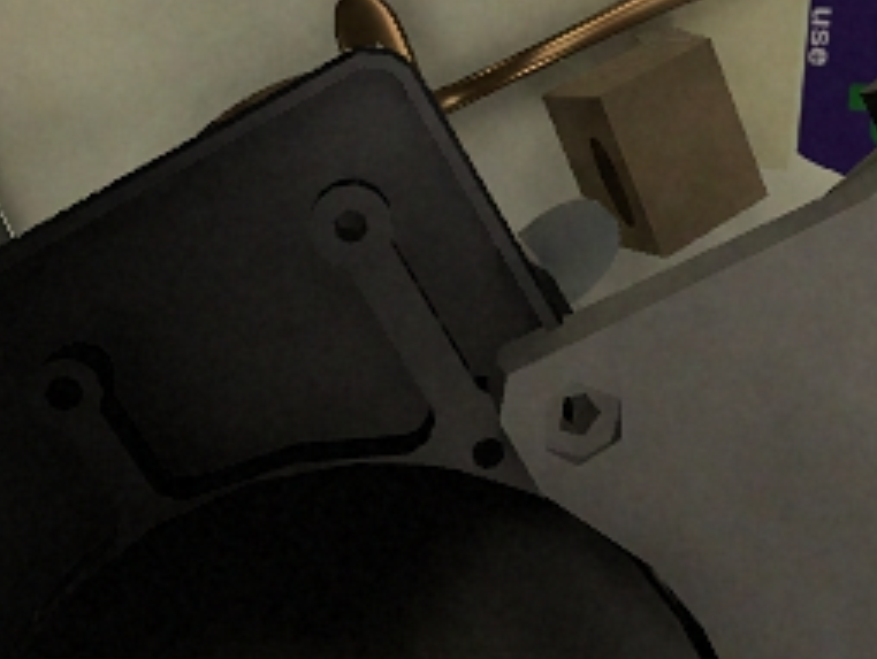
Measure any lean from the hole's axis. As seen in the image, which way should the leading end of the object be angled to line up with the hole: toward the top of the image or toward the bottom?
bottom

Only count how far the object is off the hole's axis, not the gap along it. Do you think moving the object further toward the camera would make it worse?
Yes

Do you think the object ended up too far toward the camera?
Yes

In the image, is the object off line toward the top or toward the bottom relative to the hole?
Toward the bottom

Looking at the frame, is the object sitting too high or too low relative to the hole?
Too low

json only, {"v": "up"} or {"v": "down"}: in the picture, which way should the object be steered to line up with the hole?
{"v": "up"}
